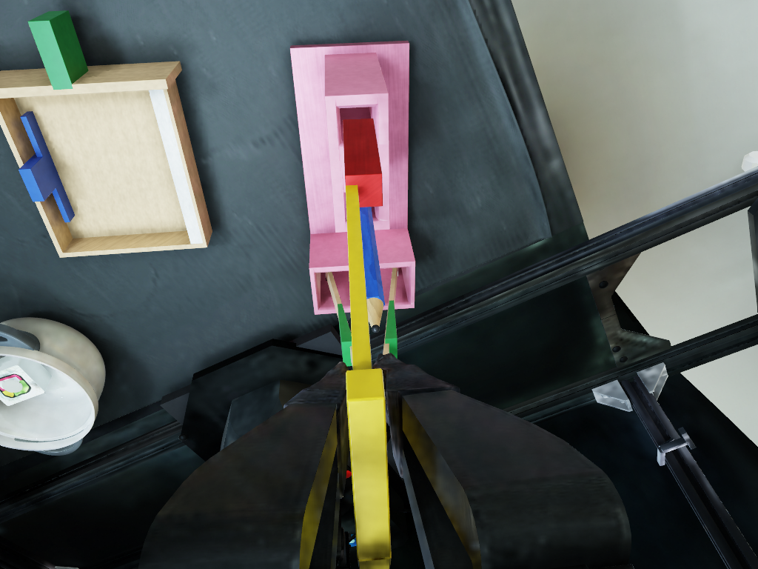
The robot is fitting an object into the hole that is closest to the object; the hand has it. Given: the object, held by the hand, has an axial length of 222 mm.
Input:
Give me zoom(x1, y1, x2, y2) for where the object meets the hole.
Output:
zoom(280, 30, 410, 160)
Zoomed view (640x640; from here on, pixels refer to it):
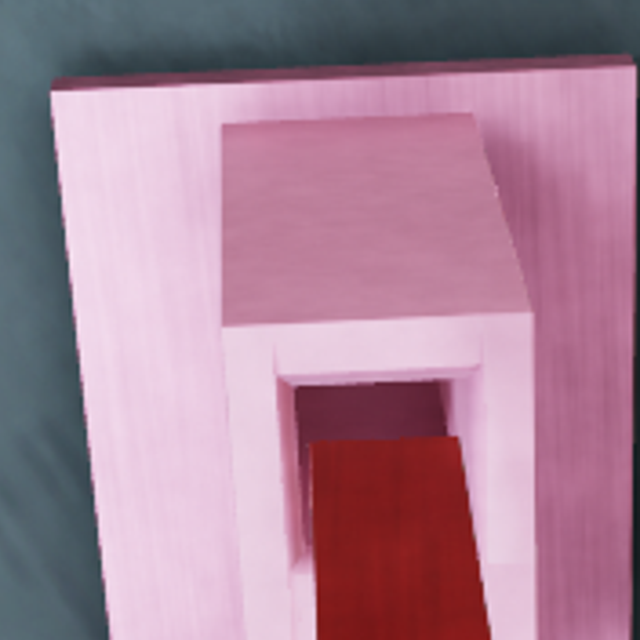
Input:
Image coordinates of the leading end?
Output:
(387, 510)
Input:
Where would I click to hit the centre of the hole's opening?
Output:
(384, 472)
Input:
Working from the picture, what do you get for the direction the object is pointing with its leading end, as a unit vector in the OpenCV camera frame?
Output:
[-0.07, -0.61, 0.79]
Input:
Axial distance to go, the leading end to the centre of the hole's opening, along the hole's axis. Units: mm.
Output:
32 mm
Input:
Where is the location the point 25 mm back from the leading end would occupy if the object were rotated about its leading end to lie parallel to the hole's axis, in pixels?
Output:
(400, 610)
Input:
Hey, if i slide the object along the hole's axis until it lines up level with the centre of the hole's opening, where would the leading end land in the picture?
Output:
(372, 401)
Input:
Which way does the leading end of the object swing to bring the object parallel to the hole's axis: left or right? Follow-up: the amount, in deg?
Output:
Left, 1 degree
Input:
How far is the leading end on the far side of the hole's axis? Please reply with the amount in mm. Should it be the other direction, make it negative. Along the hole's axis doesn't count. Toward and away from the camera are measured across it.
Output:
-8
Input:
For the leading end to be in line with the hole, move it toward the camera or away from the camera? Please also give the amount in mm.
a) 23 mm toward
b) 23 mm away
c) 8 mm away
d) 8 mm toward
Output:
c
